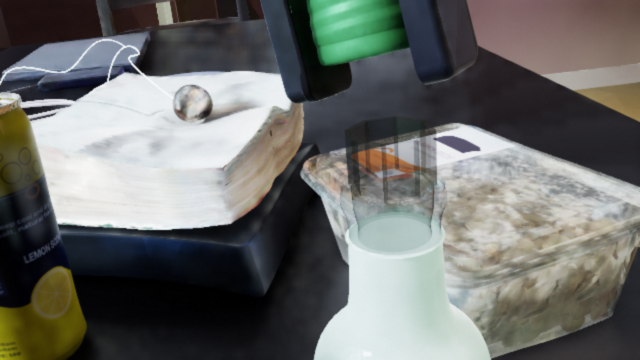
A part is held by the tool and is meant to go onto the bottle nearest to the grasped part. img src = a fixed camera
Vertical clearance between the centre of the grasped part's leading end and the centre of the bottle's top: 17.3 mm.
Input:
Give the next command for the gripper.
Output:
Swing the part's tail end 9 degrees right and 9 degrees to the near side, pivoting on its bottom. Move the part 2.1 mm right and 1.7 mm to the near side. Then slide it straight on.
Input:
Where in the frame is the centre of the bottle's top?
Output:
(389, 129)
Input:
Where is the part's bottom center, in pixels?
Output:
(376, 54)
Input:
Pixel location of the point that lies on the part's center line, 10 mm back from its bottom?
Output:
(367, 9)
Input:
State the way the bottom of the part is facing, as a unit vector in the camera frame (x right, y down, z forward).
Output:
[0.22, 0.95, 0.21]
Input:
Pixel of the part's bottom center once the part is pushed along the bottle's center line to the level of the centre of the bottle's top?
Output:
(380, 128)
